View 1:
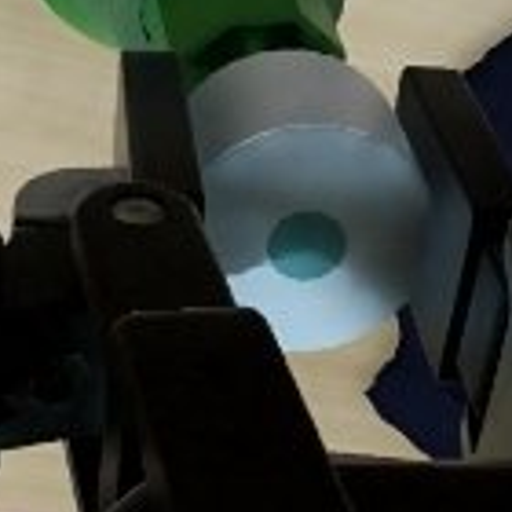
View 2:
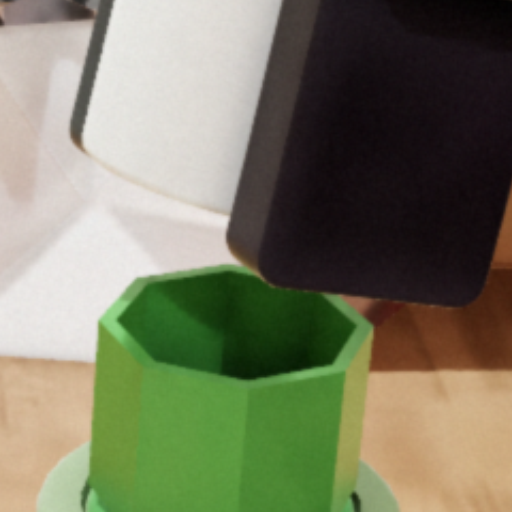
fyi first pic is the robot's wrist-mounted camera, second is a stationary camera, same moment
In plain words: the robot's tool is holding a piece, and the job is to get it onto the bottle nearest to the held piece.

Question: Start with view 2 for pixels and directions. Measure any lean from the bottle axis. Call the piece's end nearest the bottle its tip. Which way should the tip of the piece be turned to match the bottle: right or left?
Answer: Right
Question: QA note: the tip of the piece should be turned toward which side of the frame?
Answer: Right
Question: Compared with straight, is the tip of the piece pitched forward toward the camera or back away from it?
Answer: The tip is pitched forward toward the camera.
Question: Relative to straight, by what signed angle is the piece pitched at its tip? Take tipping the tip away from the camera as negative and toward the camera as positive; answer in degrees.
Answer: +11°
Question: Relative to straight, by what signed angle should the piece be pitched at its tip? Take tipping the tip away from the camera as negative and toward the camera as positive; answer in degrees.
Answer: -11°
